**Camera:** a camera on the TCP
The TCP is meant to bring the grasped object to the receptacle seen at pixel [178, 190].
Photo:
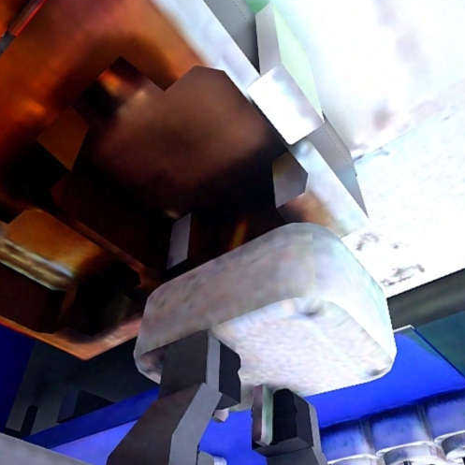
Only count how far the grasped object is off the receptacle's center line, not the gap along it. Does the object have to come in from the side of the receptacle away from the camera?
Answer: Yes
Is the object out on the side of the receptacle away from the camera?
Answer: Yes
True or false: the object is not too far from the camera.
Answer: False
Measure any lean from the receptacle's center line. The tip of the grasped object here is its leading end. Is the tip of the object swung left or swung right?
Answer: It's swung right.
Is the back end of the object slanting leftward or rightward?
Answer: It slants leftward.
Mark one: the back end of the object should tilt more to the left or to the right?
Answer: right
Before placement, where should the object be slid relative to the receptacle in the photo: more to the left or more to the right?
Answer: It should be slid more to the left.
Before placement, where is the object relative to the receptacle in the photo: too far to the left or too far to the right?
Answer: It's too far to the right.
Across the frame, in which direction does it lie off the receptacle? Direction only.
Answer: right
